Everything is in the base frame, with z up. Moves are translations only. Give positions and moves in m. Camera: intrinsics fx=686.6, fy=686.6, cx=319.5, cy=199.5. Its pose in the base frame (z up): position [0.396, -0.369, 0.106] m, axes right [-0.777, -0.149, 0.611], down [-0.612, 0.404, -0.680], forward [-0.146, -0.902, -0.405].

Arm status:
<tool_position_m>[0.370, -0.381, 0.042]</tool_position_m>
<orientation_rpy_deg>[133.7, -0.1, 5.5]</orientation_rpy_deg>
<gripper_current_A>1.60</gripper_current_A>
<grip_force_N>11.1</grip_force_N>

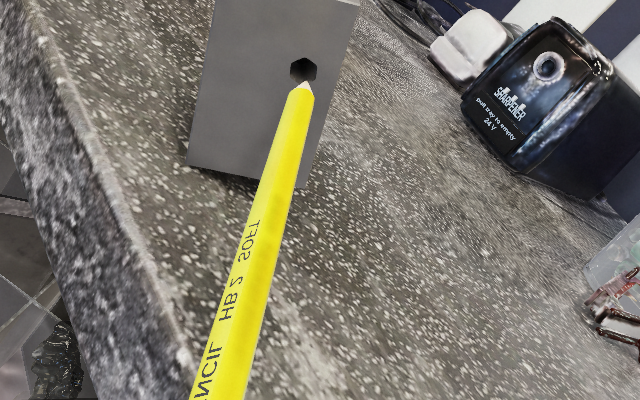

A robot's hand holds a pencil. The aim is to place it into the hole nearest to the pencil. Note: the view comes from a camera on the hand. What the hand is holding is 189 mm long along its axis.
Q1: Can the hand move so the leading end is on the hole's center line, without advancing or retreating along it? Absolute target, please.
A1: [0.370, -0.381, 0.040]
